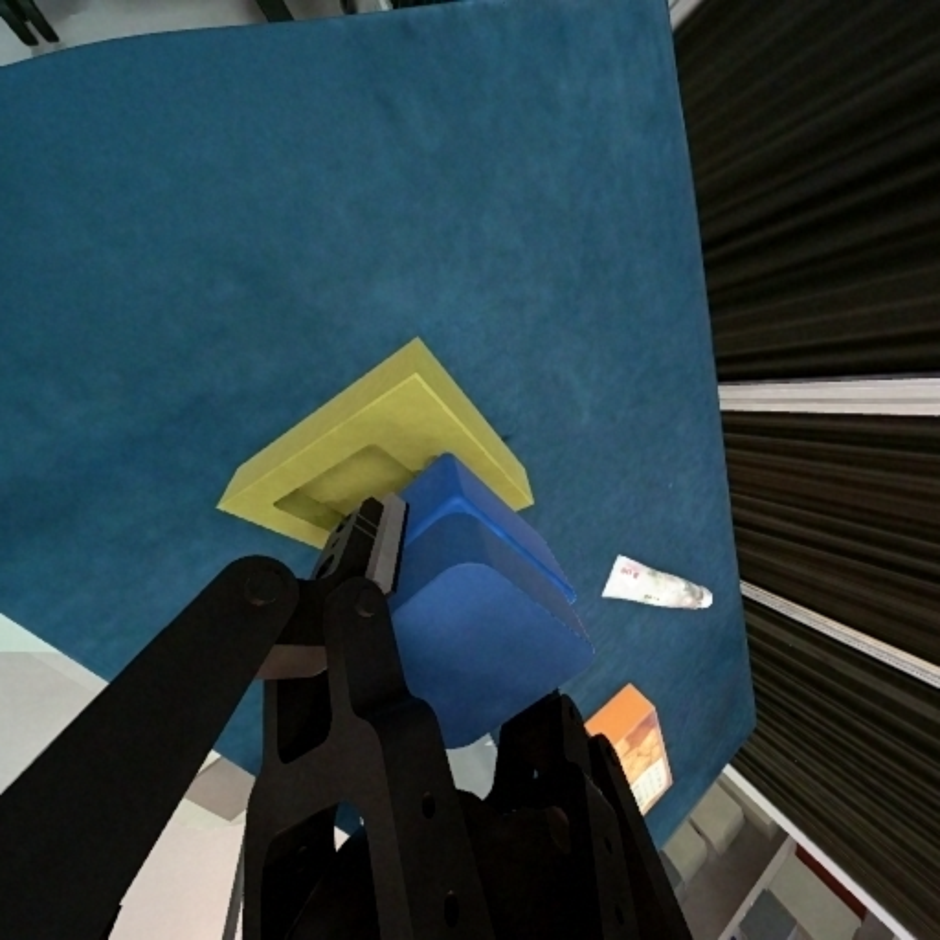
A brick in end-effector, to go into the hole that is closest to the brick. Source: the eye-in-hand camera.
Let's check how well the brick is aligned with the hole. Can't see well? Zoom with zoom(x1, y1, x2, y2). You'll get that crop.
zoom(160, 280, 660, 780)
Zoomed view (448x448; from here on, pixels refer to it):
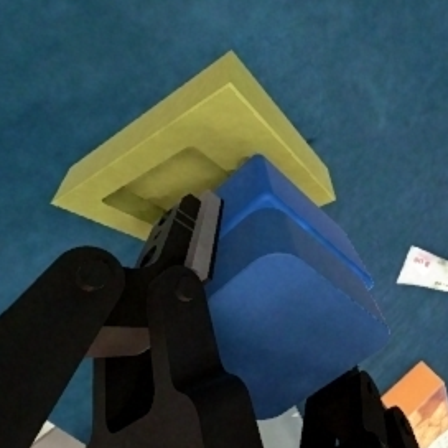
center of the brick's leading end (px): (256,239)
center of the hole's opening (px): (192,205)
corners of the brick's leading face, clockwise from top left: (155,245), (258,149), (347,233), (255,305)
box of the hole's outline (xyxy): [98, 144, 275, 243]
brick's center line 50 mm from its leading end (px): (270,345)
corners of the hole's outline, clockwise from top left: (98,201), (191,144), (275,208), (193,243)
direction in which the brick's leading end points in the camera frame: [-0.16, -0.43, 0.89]
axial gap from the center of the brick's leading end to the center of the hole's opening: 27.7 mm
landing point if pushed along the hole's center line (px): (254,191)
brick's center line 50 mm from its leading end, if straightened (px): (261,370)
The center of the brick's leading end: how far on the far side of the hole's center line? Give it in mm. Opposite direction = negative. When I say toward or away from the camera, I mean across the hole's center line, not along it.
-14.3
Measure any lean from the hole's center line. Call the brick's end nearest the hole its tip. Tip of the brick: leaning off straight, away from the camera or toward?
Away
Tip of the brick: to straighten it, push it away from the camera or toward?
Toward
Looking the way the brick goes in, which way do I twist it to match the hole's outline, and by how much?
Clockwise, 7°
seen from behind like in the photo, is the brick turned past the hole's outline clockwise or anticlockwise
anticlockwise
